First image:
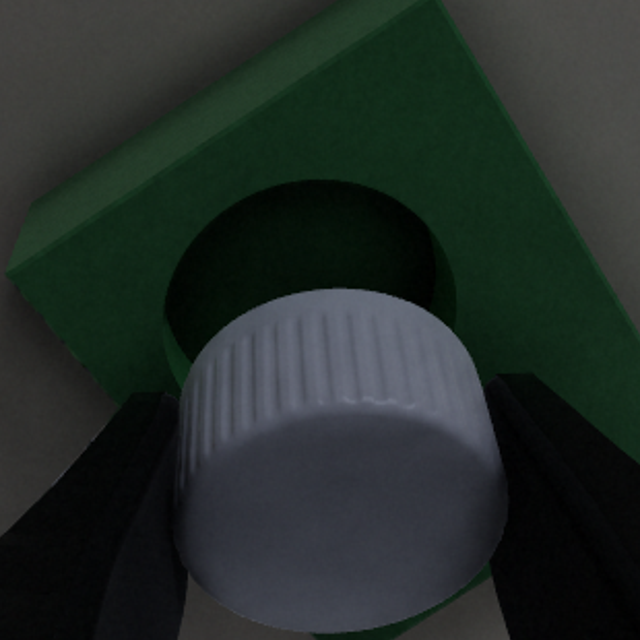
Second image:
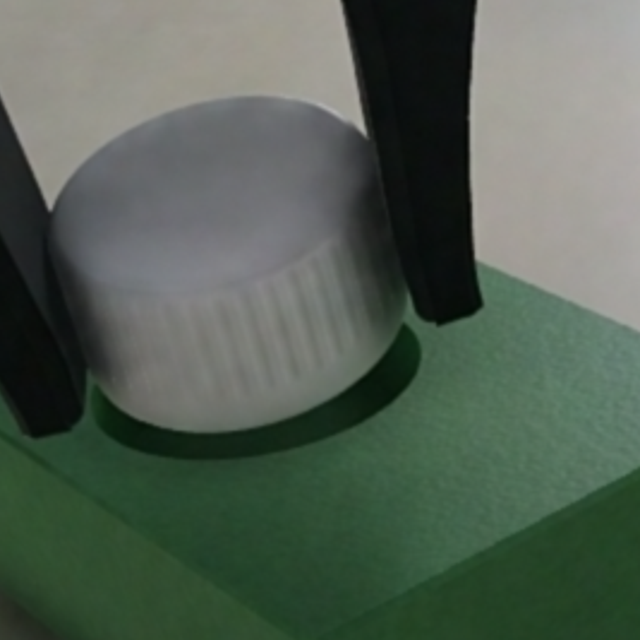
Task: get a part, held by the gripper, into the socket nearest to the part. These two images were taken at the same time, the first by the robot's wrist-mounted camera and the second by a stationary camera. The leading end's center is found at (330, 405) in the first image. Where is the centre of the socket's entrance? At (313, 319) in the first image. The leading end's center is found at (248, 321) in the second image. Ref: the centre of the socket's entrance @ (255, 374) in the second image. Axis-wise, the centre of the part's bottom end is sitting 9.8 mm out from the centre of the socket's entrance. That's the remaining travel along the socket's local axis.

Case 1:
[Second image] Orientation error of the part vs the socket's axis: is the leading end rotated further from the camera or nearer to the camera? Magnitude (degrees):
Further, 12.5°

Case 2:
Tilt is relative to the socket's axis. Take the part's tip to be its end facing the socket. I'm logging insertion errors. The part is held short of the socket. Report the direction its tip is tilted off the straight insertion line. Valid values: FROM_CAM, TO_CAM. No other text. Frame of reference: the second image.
FROM_CAM

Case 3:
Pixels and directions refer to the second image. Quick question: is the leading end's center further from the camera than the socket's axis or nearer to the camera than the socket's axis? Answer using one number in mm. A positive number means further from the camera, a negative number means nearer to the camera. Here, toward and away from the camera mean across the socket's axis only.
-6

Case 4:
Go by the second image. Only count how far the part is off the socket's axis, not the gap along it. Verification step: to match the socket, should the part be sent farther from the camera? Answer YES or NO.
YES

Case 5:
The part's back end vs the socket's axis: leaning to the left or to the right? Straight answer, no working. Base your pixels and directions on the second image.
Left

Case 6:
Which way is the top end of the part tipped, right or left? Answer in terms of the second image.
It's tipped left.
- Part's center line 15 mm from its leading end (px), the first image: (341, 507)
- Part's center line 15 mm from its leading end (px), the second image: (215, 212)
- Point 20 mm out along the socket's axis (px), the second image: (225, 213)
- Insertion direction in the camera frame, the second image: [0.14, 0.89, 0.43]
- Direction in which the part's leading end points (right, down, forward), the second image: [0.19, 0.76, 0.62]
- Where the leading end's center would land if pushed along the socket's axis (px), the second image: (263, 399)
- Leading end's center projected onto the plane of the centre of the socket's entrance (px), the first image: (318, 364)
